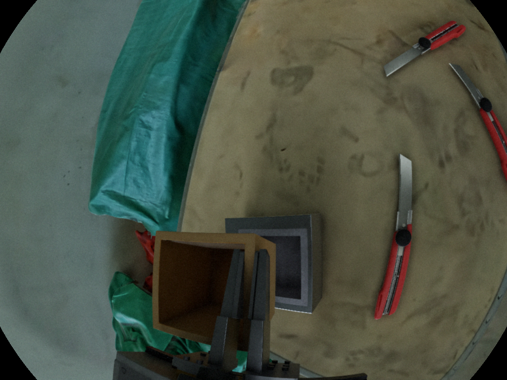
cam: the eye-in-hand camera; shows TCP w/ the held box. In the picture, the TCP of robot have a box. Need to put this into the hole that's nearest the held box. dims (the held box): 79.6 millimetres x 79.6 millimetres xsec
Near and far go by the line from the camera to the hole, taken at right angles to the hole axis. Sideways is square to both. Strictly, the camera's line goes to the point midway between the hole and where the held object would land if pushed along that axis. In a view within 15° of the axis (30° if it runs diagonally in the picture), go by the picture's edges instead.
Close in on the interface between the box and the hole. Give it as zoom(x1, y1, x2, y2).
zoom(100, 120, 340, 360)
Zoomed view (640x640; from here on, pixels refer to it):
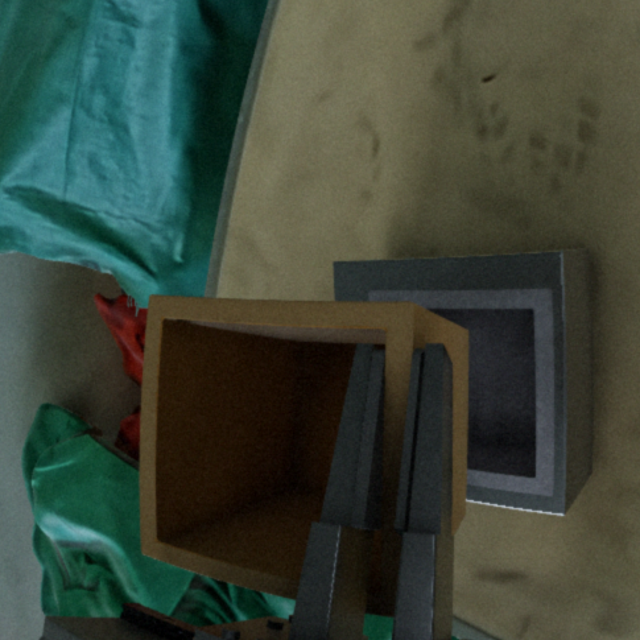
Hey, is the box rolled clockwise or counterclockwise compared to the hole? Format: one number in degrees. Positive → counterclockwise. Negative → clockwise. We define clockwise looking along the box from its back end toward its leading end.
1
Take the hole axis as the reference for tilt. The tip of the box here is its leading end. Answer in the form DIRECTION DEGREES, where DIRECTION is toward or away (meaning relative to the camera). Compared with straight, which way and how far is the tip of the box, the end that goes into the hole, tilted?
away 23
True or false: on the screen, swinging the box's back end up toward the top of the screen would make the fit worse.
True
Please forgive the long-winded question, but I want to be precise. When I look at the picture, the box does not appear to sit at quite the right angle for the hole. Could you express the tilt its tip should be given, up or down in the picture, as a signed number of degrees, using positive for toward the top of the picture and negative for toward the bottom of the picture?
+2°
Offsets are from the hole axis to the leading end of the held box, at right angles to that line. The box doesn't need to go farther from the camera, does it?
No, it doesn't.
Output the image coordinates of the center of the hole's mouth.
(455, 391)
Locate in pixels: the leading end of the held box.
(374, 420)
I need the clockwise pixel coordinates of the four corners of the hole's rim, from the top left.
(382, 307), (533, 308), (535, 478), (390, 454)
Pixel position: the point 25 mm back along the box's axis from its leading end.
(354, 426)
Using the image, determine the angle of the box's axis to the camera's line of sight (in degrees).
18
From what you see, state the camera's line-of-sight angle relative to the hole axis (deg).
32
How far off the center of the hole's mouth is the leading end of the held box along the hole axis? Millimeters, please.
53 mm
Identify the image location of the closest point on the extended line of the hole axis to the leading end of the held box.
(395, 421)
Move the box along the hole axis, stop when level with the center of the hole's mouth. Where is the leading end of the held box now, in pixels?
(436, 392)
